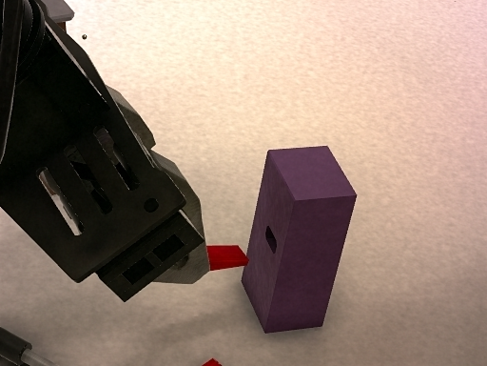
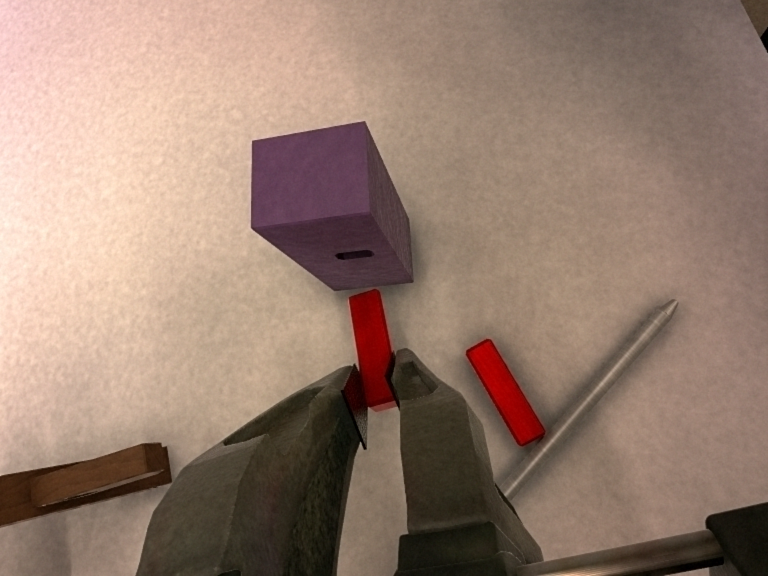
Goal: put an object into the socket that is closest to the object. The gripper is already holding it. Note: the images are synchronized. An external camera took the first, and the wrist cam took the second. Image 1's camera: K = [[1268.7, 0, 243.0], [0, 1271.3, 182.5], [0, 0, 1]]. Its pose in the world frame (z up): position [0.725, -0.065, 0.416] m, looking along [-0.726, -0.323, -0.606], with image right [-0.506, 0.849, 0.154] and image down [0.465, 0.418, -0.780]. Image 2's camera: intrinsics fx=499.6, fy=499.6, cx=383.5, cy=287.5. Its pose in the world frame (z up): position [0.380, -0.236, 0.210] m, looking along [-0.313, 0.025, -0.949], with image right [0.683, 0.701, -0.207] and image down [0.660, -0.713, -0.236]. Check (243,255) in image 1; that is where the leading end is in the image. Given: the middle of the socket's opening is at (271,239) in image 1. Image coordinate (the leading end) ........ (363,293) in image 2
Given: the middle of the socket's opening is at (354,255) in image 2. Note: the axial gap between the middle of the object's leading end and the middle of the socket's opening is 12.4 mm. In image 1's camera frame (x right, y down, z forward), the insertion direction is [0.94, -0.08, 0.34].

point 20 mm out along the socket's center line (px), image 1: (229,243)
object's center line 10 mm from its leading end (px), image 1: (225,256)
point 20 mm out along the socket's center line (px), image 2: (357,310)
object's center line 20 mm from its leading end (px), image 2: (373,343)
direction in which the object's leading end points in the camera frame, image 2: [-0.19, -0.86, 0.46]
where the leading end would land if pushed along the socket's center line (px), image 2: (362,260)
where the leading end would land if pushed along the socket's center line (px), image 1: (269,252)

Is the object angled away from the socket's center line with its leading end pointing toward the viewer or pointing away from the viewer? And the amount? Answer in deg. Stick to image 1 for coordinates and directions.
16° away

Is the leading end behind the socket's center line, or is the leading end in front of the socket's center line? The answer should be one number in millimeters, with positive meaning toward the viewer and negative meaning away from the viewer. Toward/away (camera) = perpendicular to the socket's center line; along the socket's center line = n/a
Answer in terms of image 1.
-4.4

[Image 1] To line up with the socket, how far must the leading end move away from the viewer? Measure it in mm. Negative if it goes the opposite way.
-4.4

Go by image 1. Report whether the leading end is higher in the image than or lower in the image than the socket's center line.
lower

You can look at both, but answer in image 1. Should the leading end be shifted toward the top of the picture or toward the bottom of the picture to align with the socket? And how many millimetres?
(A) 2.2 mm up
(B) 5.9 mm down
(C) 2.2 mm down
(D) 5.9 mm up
D

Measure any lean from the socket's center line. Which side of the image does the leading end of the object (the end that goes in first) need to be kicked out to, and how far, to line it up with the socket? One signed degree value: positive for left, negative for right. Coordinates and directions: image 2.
-8°

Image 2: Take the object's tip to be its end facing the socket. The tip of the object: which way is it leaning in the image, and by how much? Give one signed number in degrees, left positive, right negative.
8°

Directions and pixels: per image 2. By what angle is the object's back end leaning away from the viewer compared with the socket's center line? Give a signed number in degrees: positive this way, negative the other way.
-14

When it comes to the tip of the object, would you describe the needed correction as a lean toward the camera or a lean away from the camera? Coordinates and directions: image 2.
Toward
